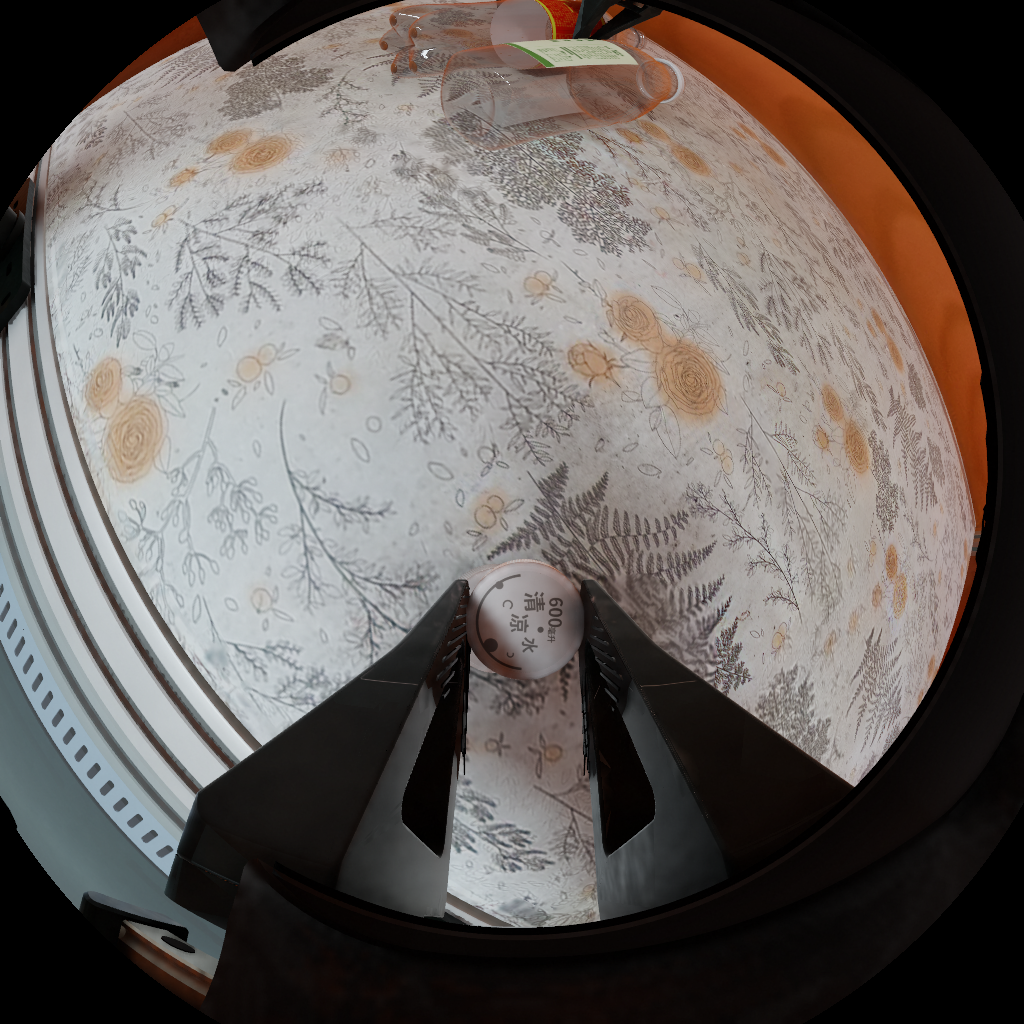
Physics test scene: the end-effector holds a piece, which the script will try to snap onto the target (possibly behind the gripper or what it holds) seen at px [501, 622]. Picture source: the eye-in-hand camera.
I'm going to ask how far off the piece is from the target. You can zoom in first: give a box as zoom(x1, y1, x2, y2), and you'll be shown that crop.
zoom(410, 490, 680, 760)
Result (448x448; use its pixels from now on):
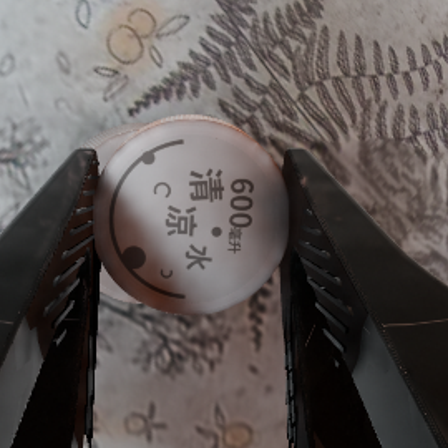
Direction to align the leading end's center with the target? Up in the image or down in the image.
down
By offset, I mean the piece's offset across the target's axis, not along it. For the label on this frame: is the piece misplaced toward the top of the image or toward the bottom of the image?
Top
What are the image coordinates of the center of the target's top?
[151, 219]
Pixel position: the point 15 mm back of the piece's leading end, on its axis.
[191, 220]
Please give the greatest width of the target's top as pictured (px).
180 px
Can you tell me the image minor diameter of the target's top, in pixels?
173 px
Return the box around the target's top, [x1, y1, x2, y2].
[60, 129, 237, 305]
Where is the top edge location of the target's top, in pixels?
[151, 128]
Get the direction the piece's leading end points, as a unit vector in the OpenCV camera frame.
[0.01, 0.11, 0.99]
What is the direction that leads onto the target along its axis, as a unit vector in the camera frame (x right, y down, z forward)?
[-0.23, 0.08, 0.97]
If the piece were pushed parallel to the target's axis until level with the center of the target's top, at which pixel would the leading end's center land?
[146, 178]
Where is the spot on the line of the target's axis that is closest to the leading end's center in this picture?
[195, 257]
